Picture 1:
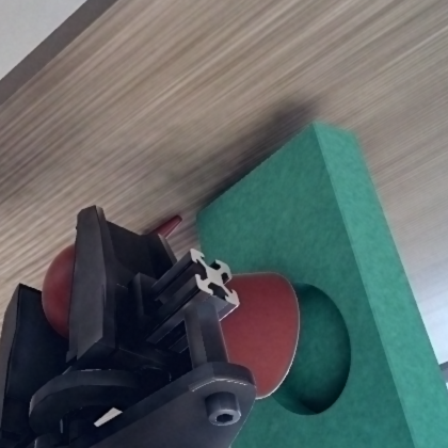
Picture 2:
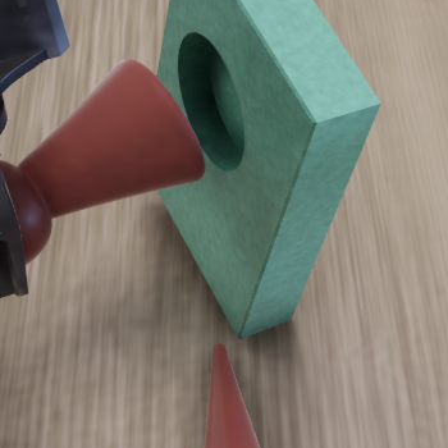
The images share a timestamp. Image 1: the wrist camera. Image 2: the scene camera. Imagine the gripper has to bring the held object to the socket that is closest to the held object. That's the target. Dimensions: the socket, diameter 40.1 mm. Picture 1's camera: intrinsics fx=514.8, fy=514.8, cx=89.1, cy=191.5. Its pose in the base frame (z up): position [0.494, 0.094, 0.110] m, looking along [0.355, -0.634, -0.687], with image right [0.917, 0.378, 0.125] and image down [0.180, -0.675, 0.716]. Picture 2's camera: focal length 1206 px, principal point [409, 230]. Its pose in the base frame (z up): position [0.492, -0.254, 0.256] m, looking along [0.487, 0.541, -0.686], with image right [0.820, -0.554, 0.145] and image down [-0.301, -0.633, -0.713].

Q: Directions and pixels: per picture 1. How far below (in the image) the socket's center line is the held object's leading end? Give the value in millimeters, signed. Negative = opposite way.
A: -2

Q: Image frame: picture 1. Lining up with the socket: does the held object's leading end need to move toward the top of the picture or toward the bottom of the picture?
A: down

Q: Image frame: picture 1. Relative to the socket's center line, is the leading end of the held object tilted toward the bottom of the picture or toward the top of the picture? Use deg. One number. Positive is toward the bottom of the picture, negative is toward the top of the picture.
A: 9

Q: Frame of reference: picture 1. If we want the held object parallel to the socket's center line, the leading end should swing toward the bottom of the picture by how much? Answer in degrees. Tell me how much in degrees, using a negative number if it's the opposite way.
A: -9

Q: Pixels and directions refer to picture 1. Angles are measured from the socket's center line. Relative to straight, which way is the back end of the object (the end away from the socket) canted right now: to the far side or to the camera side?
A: Far side

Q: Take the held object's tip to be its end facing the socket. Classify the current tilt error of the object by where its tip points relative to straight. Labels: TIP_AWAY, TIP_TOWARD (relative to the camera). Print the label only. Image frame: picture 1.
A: TIP_TOWARD
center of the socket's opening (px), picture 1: [297, 346]
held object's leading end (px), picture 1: [267, 335]
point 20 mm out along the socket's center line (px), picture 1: [246, 341]
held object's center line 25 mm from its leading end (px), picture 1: [191, 314]
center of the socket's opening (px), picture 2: [210, 102]
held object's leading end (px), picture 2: [167, 116]
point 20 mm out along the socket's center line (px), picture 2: [143, 121]
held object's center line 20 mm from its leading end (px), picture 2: [106, 154]
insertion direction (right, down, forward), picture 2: [0.82, -0.30, 0.49]
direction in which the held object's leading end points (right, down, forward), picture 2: [0.76, -0.54, 0.35]
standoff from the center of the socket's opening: 12 mm
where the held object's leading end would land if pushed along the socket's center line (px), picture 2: [207, 105]
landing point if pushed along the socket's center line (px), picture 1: [297, 338]
